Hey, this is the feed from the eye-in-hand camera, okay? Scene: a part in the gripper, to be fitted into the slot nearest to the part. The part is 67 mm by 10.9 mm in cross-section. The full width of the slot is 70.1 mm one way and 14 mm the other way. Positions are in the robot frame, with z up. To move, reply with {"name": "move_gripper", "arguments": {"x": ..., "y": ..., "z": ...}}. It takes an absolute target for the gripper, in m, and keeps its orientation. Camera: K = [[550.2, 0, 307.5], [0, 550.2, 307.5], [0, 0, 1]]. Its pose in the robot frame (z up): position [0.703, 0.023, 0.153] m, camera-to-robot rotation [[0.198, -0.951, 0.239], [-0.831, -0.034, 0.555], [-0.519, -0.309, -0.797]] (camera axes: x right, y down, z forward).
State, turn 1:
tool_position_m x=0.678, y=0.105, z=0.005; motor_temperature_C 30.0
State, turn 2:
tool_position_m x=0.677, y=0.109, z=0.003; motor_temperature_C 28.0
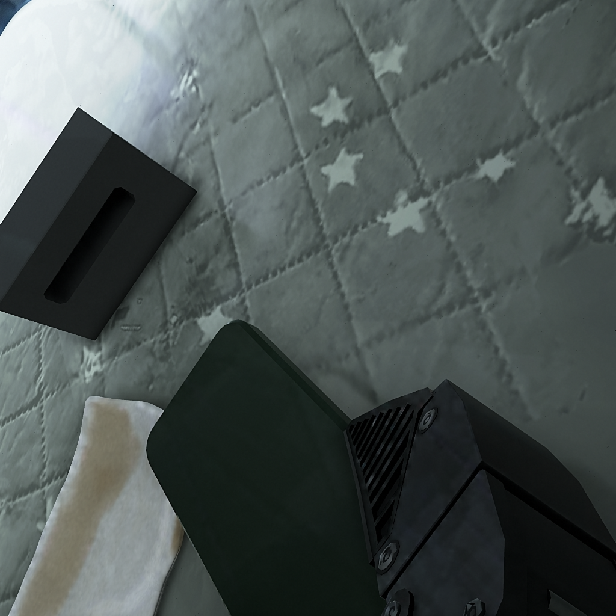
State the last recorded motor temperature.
28.0 C

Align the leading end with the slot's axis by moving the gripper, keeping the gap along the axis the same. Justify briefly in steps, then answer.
Now at x=0.677, y=0.109, z=0.003
Move by x=0.005, y=-0.003, z=0.000
x: 0.677 + 0.005 = 0.682
y: 0.109 - 0.003 = 0.106
z: 0.003 + 0.000 = 0.003
So: {"name": "move_gripper", "arguments": {"x": 0.682, "y": 0.106, "z": 0.003}}
